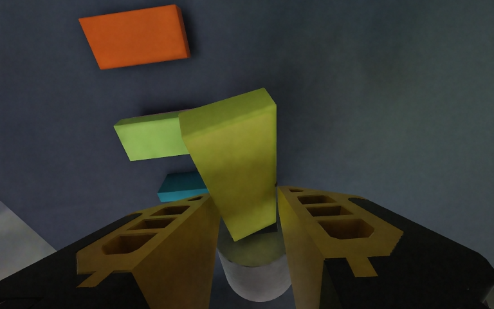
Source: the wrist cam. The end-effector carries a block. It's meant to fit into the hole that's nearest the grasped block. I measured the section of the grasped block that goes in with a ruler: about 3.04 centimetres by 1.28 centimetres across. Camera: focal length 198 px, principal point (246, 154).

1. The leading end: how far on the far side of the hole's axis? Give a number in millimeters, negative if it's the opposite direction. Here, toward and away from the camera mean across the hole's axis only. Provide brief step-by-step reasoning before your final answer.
Leading end at (253, 223), hole at (254, 225)
Gap along the axis ≈ 7.4 mm
Pushed straight in, it lands at (254, 231)
Its miss has a component of 5.3 px closer to the camera
Scale that way ≈ 1.2 px/mm
Offset = 5.3 / 1.2 = 4.4 mm
Final answer: -4.4
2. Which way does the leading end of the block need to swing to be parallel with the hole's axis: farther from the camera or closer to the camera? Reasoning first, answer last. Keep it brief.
If it were straight, the block would be seen about 40° from end-on
It's seen about 21° from end-on
Its back end leans 40 - 21 = 19° closer to the camera, so its leading end points farther from the camera
Final answer: Closer
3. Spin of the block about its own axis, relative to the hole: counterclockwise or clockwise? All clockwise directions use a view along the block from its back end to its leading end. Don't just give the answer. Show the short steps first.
Across its leading end, its midline runs from (231, 232) to (273, 215)
Matched to the hole, that would run from (230, 225) to (275, 221)
So it's rolled about 18° counterclockwise
Final answer: Counterclockwise
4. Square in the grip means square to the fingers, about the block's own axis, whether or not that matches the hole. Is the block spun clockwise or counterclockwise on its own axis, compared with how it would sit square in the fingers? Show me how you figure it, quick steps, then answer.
Across its leading end, its midline runs from (231, 232) to (273, 215)
Square in the fingers, that would run from (230, 225) to (276, 222)
So it's rolled about 20° counterclockwise
Final answer: Counterclockwise
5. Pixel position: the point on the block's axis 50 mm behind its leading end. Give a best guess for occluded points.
(244, 184)
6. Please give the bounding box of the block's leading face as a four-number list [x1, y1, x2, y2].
[229, 207, 276, 240]
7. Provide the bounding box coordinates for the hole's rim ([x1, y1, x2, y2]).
[229, 215, 278, 237]
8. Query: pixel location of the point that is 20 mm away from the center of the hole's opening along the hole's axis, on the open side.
(250, 205)
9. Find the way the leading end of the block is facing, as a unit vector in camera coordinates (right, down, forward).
[0.11, 0.64, 0.76]
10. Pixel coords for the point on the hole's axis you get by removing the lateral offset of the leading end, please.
(252, 218)
